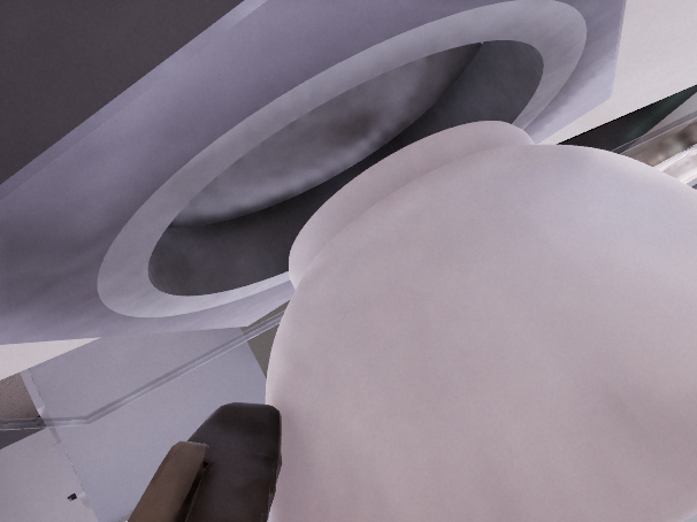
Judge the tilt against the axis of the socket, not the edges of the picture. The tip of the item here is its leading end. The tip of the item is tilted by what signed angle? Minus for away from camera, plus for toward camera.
-8°
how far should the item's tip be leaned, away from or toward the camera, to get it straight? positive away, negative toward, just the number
-8°
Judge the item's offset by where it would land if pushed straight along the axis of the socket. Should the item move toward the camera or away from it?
toward
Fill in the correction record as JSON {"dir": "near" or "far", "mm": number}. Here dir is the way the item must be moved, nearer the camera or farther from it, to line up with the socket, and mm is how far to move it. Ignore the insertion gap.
{"dir": "near", "mm": 14.7}
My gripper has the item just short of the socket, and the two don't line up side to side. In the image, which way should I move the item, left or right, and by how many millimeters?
Left, 7.2 mm
